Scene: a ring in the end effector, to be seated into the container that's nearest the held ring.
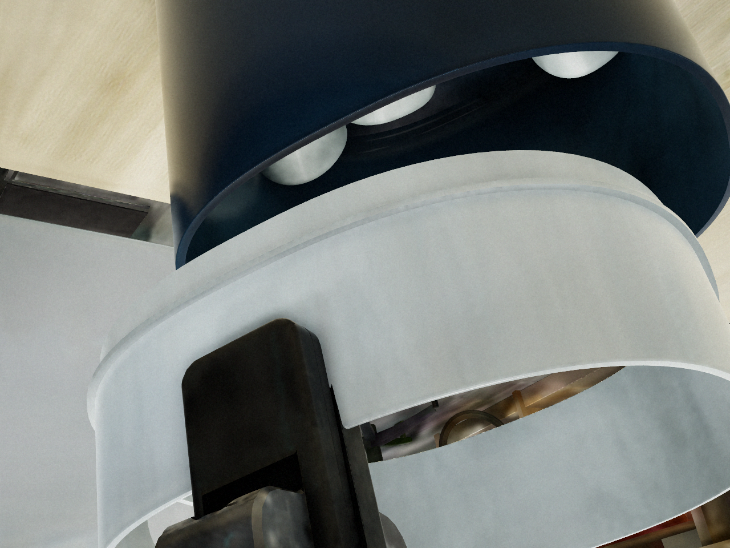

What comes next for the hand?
Tilt the ring's rear end 5.9° away from the camera, pivoting on its leading end. Move the ring 20 mm right and 6 mm away from the camera. Then push it straight in.
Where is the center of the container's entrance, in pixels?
(465, 249)
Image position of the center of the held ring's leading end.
(410, 354)
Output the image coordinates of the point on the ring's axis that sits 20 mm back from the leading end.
(429, 432)
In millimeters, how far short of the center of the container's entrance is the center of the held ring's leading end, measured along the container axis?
26 mm
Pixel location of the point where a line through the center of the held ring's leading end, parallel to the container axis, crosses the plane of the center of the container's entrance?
(386, 259)
